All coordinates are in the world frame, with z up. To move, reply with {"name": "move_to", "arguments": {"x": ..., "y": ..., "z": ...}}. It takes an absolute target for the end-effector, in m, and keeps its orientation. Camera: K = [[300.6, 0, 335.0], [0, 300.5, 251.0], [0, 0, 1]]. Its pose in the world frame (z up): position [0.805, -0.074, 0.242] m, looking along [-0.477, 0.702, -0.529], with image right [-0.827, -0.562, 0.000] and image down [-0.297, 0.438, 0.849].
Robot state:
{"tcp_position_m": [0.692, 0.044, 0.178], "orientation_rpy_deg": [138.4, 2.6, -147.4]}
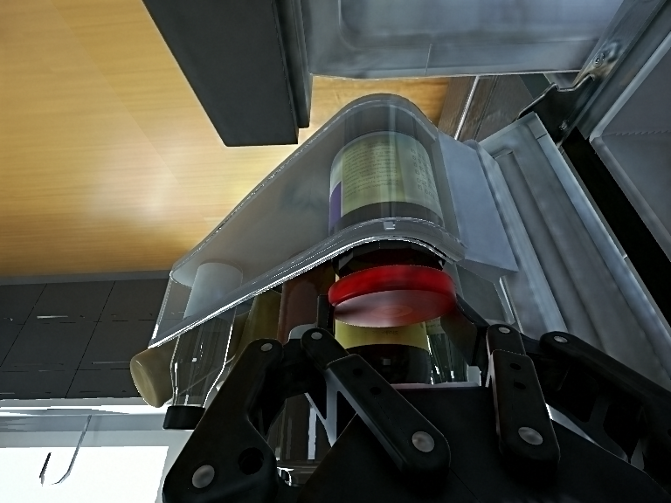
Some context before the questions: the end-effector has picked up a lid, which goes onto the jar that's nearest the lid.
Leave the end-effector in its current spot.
{"name": "move_to", "arguments": {"x": 0.692, "y": 0.044, "z": 0.178}}
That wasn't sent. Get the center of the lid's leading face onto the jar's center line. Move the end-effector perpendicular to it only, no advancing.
{"name": "move_to", "arguments": {"x": 0.688, "y": 0.047, "z": 0.178}}
